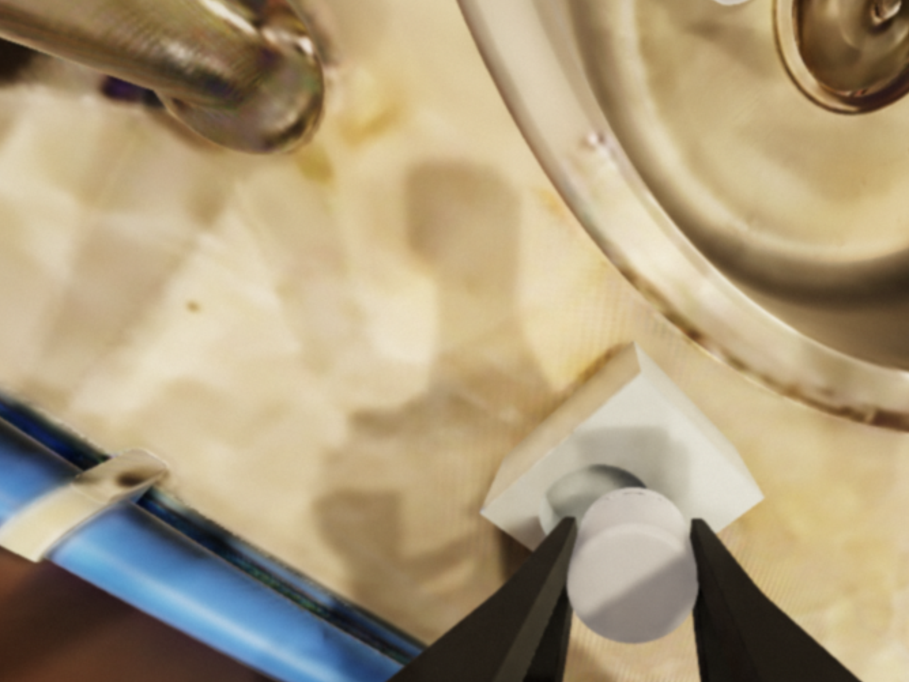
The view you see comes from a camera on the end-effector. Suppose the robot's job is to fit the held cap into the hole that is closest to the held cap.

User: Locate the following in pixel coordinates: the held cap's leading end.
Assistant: [633, 538]
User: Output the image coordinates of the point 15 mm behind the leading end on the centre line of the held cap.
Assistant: [632, 570]
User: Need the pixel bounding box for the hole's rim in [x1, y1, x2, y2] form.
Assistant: [538, 464, 653, 558]
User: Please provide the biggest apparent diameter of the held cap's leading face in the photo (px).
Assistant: 108
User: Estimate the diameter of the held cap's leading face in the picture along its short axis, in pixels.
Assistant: 99
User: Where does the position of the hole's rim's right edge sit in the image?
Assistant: [654, 510]
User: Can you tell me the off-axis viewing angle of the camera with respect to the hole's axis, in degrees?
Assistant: 39
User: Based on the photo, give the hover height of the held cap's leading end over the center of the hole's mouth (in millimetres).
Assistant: 11.9
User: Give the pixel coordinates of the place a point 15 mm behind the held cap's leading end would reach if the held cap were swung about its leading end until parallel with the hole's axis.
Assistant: [637, 581]
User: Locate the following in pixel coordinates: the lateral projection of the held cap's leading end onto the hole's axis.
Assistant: [596, 541]
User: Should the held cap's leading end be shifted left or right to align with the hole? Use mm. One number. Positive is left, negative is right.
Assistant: 10.4
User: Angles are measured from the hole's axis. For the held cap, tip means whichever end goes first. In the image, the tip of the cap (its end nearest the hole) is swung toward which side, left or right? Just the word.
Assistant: right
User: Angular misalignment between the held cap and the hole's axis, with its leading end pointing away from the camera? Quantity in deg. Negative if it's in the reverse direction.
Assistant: 12
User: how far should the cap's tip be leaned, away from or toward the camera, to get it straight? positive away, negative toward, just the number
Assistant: -12°
